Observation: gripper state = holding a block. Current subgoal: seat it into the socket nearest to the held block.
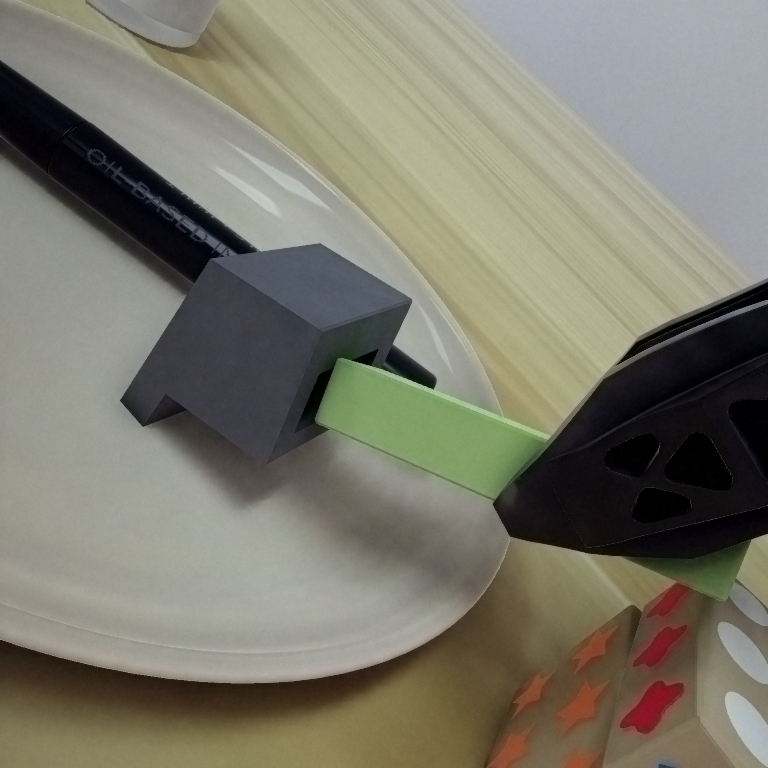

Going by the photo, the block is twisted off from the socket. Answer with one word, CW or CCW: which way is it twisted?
CW

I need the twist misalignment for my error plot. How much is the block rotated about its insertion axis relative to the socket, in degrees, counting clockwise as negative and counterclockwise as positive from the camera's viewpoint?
-19°

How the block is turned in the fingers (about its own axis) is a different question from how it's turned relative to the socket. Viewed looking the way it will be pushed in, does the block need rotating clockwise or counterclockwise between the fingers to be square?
counterclockwise

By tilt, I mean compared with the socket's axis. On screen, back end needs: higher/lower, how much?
Lower, 10°

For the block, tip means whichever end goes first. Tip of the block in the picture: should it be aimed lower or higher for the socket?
higher

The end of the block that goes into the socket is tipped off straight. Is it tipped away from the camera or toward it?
away

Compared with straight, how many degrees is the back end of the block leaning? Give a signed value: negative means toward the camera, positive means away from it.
-6°
